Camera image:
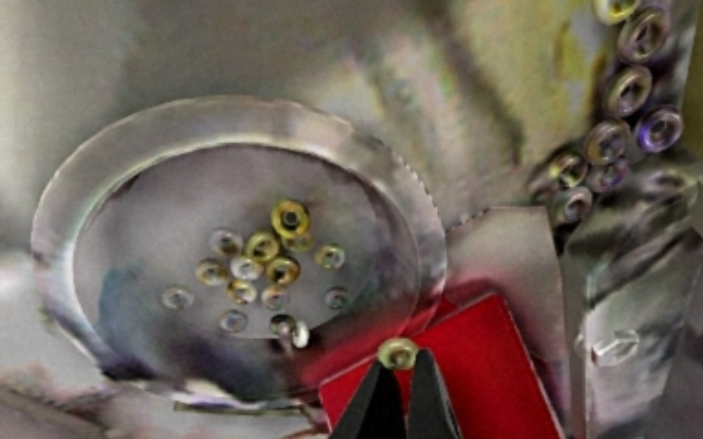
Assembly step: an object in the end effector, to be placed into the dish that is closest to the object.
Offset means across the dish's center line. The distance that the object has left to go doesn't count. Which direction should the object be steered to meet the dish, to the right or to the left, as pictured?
It should be steered to the left.
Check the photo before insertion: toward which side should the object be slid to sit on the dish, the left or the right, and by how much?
The left, 34.0 mm
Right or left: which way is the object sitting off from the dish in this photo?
right
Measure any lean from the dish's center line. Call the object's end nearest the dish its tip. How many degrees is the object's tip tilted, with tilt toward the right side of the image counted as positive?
13°
